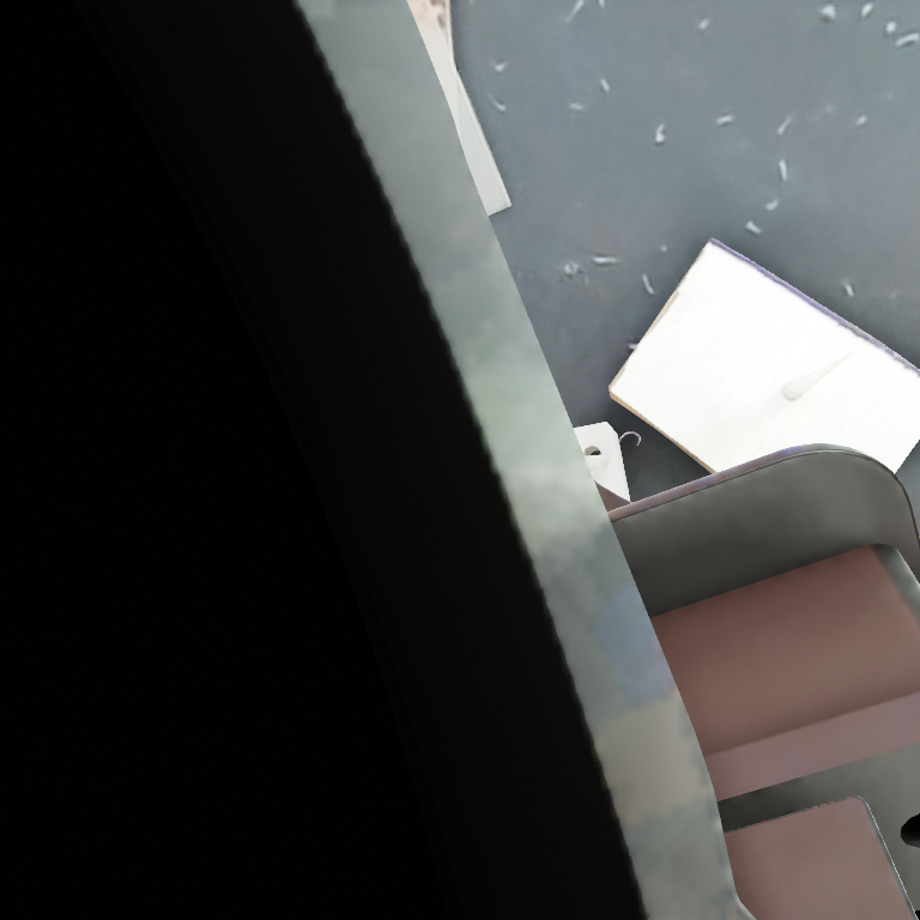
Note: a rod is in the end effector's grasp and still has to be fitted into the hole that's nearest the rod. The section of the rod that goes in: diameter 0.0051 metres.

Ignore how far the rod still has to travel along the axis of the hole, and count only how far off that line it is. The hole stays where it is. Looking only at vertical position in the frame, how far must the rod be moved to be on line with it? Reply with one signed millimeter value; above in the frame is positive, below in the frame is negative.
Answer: +2.6 mm

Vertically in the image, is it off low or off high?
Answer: Low

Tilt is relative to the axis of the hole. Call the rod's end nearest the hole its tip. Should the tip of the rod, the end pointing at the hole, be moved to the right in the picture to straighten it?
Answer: Yes

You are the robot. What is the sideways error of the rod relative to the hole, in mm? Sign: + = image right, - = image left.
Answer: +3.6 mm

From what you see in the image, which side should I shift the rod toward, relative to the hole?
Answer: The left

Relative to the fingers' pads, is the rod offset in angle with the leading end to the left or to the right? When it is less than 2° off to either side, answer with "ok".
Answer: ok

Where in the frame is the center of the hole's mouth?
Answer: [592, 454]

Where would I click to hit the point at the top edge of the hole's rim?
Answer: [592, 445]

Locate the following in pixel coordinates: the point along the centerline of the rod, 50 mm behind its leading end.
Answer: [590, 464]

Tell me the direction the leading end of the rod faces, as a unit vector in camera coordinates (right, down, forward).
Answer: [0.21, -0.02, 0.98]

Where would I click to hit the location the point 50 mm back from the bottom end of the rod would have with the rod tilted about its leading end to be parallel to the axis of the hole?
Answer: [584, 447]

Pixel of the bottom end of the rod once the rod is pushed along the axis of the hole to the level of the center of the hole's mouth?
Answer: [602, 462]

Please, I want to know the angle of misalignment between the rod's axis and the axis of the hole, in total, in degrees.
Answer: 6°
